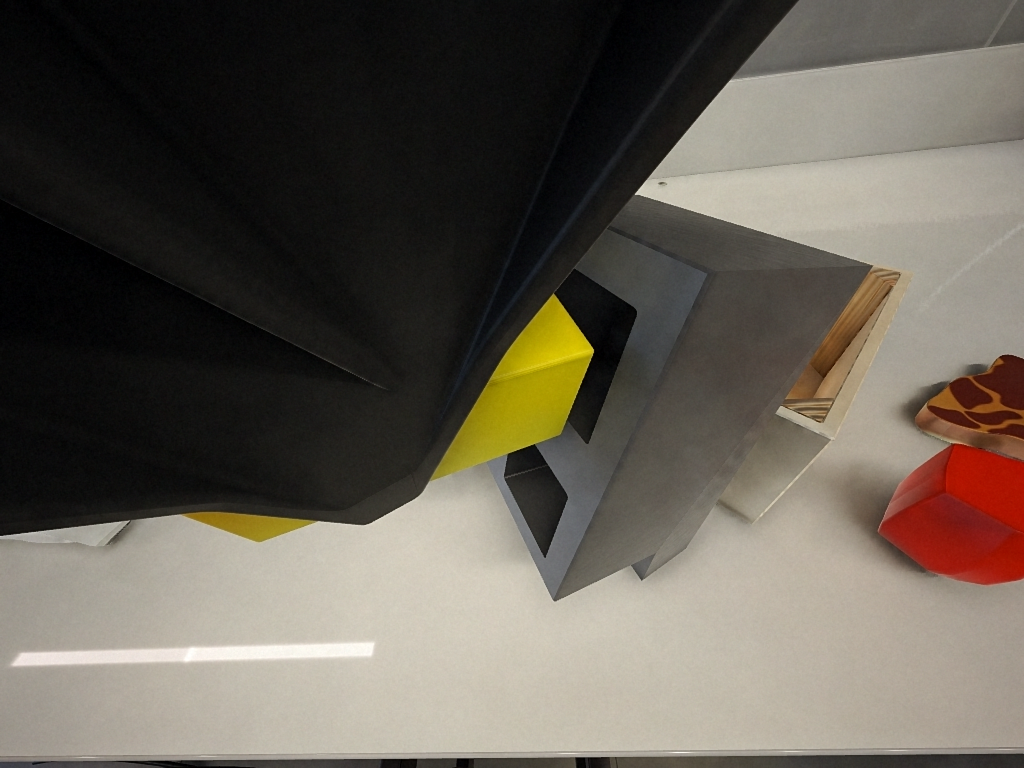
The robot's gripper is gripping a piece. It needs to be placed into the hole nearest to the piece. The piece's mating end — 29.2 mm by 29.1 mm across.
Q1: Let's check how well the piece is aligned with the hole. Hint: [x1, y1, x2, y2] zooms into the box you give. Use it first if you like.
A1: [390, 160, 750, 520]
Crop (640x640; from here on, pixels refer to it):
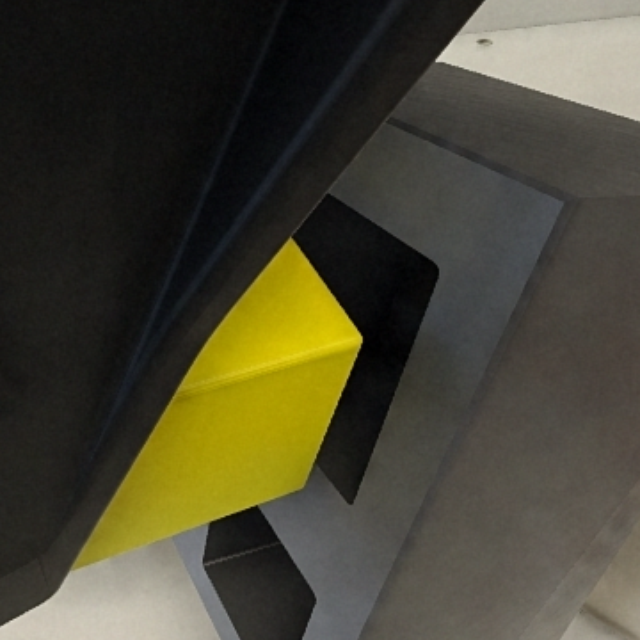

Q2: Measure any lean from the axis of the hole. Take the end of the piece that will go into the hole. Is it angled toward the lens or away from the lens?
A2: Toward the lens

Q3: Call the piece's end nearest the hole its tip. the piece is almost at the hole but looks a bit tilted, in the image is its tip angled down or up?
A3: its tip is angled up.

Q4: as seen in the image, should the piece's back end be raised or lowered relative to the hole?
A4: it should be raised.

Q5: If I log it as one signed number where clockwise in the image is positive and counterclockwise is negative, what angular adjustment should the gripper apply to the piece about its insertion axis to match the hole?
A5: -15°

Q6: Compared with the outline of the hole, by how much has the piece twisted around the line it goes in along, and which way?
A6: Clockwise, 15°.

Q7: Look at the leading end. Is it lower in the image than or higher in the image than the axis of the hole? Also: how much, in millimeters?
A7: 0 mm

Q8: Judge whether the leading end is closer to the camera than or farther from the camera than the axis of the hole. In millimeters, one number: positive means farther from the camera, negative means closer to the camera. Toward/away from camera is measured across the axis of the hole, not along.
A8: 2

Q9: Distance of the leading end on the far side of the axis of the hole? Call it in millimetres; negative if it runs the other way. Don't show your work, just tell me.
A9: 2
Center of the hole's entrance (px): (311, 329)
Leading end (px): (271, 330)
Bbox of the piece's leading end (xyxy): [216, 149, 368, 489]
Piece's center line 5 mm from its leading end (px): (233, 341)
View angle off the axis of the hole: 57°
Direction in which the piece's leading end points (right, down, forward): [0.92, -0.28, 0.27]
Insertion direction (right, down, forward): [0.90, -0.16, 0.40]
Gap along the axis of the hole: 5 mm
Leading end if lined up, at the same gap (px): (278, 333)
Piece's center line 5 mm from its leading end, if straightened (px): (234, 335)
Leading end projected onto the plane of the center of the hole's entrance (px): (304, 326)
